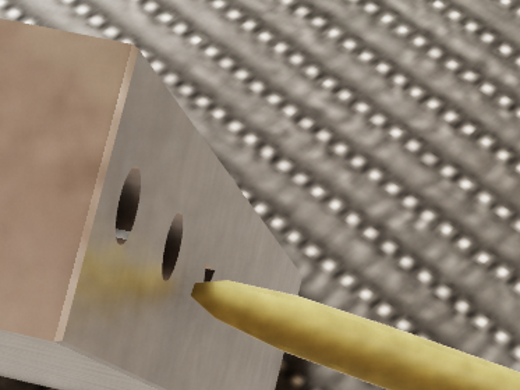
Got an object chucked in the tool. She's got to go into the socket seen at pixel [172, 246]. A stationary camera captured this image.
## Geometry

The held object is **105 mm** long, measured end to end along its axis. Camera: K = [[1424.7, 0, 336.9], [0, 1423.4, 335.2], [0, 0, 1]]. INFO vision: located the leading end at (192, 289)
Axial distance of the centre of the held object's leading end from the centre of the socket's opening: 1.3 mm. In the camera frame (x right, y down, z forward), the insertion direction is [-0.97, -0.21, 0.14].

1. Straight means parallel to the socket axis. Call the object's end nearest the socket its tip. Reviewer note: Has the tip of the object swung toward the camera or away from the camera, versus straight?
The tip has swung 13.9° toward the camera.

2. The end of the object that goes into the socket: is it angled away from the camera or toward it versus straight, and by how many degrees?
Toward the camera, 13.9°

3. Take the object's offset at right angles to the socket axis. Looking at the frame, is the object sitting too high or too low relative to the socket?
Too low

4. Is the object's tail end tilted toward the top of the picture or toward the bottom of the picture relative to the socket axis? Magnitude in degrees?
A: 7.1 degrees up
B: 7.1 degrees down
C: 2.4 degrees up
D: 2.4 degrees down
B

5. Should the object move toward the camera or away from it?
toward
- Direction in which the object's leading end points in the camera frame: [-0.94, -0.33, -0.11]
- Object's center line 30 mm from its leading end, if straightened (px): (475, 351)
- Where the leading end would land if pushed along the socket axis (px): (180, 286)
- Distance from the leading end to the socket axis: 0.0075 m
